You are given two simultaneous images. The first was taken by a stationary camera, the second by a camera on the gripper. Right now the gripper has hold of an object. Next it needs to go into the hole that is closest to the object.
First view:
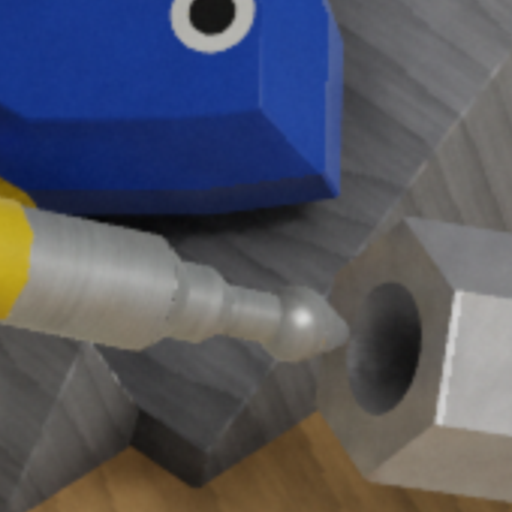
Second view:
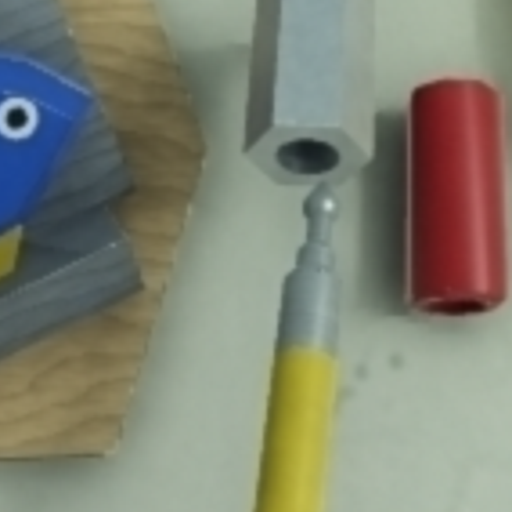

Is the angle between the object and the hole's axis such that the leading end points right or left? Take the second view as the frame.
right

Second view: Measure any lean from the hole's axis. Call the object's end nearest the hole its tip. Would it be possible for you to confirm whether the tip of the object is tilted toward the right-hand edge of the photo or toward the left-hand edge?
It is tilted toward the right-hand edge.

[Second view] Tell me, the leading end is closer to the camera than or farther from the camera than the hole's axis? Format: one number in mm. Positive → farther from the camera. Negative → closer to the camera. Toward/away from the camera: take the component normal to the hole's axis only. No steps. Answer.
-2.5

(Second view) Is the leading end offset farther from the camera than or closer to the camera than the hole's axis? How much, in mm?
2.5 mm closer

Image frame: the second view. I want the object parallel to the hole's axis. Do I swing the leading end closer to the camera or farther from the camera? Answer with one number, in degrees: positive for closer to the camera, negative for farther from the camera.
+1

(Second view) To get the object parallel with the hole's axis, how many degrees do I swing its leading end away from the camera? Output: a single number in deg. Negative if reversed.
-1
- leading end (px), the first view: [343, 334]
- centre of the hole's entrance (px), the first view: [384, 348]
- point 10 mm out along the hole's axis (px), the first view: [275, 331]
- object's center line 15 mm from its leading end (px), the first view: [175, 299]
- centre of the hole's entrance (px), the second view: [307, 157]
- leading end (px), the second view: [324, 183]
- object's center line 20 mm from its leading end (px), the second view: [311, 298]
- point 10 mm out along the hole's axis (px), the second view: [304, 211]
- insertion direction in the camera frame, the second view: [0.04, -0.80, 0.60]
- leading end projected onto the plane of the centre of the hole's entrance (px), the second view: [326, 149]
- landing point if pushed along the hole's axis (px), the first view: [410, 344]
